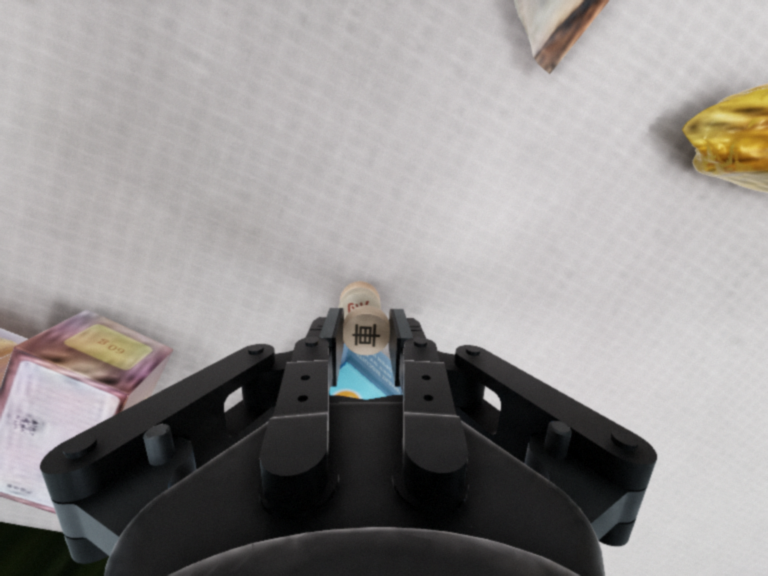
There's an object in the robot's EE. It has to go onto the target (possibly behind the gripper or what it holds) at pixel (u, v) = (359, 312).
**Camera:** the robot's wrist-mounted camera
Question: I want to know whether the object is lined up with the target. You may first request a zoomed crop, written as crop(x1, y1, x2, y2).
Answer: crop(320, 270, 430, 380)
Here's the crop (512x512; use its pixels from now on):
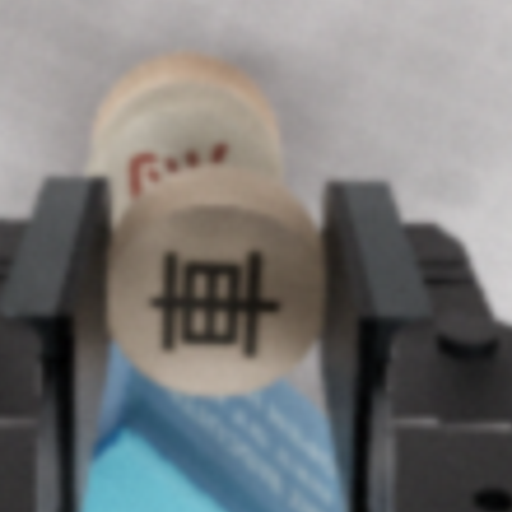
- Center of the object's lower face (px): (216, 258)
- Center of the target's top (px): (184, 198)
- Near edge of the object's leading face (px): (216, 160)
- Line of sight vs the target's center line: 24°
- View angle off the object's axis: 28°
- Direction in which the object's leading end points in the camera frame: [-0.04, -0.35, 0.93]
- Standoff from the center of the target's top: 17 mm
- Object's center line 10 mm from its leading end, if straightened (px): (217, 299)
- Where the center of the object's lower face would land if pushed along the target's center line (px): (215, 200)
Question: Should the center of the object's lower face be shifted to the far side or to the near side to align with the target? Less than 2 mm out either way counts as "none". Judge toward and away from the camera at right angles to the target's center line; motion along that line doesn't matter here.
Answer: none
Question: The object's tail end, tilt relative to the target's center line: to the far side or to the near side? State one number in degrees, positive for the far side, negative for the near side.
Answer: 2
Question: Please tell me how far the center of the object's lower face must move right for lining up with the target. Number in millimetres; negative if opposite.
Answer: -4
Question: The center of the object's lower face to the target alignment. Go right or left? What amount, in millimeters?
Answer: 4 mm left
